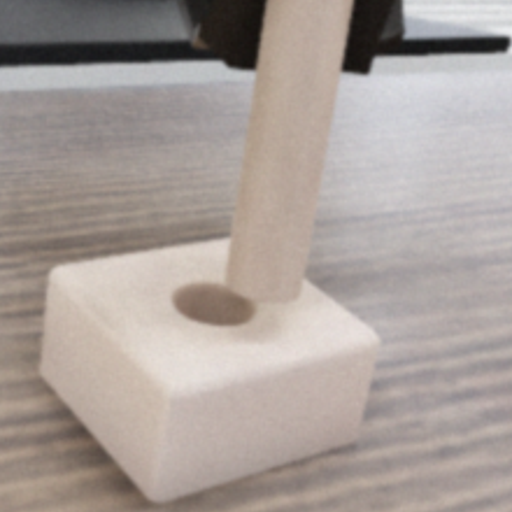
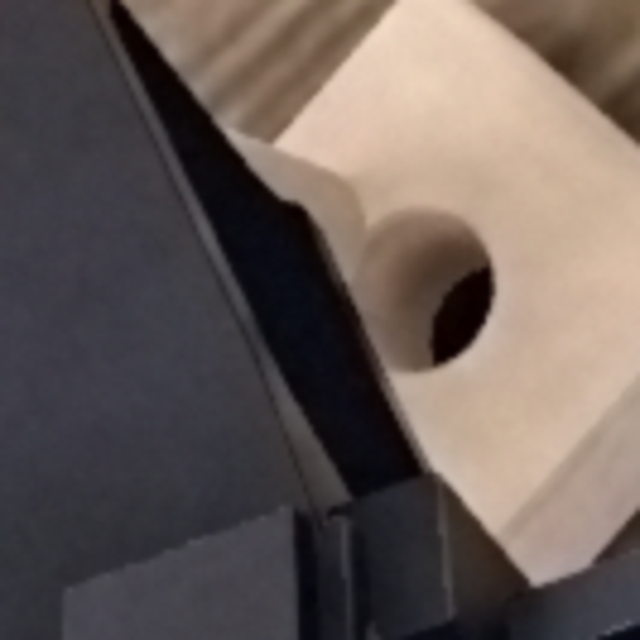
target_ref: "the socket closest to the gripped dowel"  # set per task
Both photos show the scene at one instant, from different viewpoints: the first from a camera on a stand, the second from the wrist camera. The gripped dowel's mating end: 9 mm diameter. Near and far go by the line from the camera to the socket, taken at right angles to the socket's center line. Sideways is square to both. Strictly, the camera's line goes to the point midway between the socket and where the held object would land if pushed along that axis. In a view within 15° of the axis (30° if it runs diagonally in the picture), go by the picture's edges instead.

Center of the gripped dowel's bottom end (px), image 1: x=262, y=287
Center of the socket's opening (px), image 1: x=214, y=301
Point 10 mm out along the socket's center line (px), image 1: x=227, y=225
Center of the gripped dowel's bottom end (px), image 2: x=298, y=237
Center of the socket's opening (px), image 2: x=413, y=289
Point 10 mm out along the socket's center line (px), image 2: x=347, y=253
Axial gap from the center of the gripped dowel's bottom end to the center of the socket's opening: 0.0046 m
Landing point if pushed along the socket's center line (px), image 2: x=329, y=254
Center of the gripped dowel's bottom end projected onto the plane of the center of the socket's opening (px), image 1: x=256, y=321
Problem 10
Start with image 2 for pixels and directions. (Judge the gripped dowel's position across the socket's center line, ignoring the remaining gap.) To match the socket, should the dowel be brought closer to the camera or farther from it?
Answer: Closer
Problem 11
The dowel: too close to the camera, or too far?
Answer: Too far
